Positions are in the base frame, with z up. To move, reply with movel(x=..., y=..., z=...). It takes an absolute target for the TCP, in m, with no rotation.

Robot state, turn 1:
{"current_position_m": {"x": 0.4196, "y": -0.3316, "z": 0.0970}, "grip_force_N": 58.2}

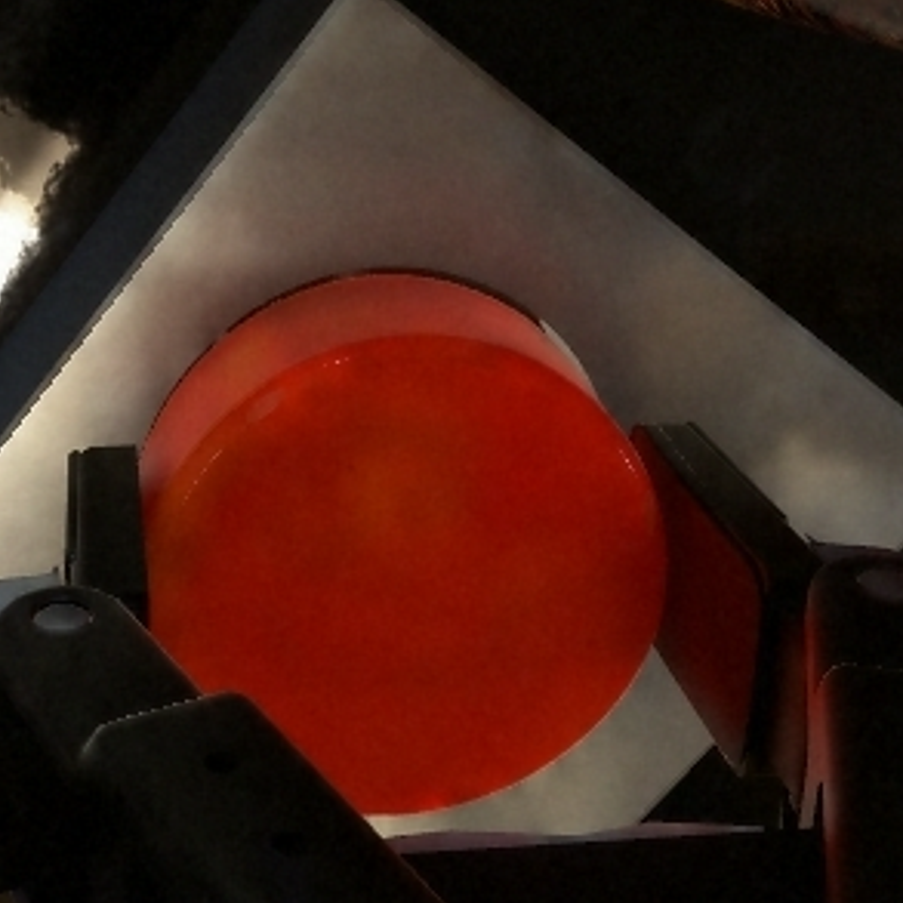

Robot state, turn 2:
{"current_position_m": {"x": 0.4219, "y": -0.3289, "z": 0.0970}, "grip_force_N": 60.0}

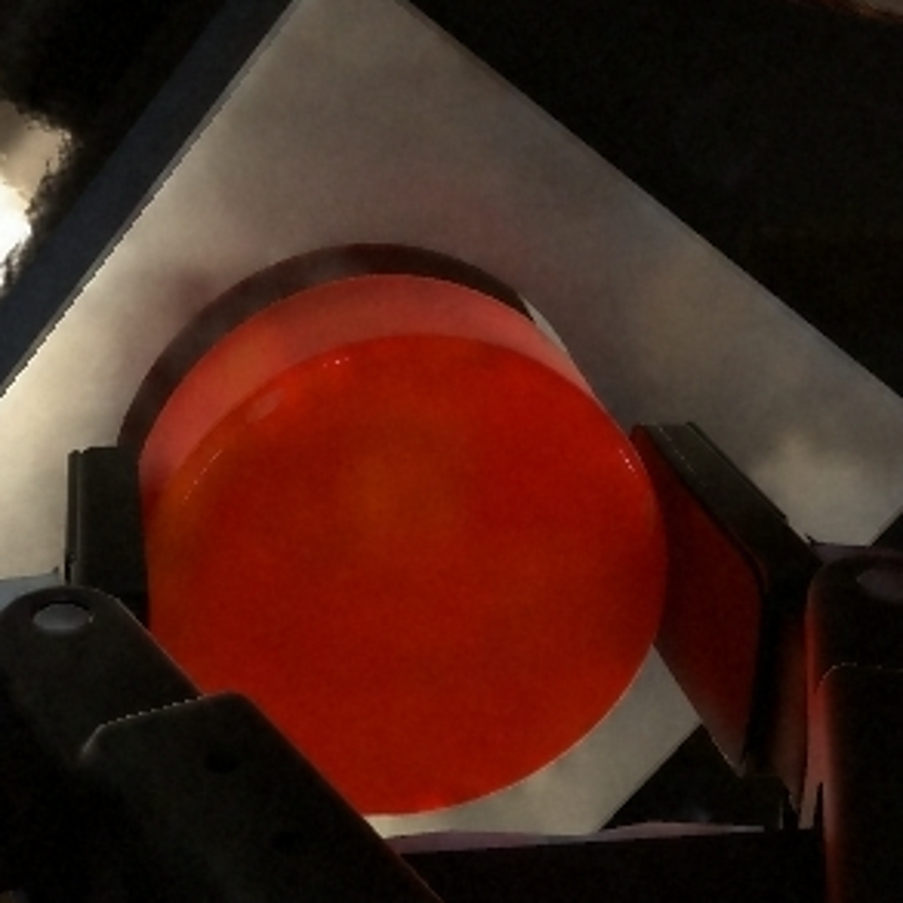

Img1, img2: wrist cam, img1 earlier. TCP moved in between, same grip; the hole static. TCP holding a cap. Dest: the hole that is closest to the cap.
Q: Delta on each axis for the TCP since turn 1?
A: {"x": 0.0023, "y": 0.0027, "z": 0.0000}
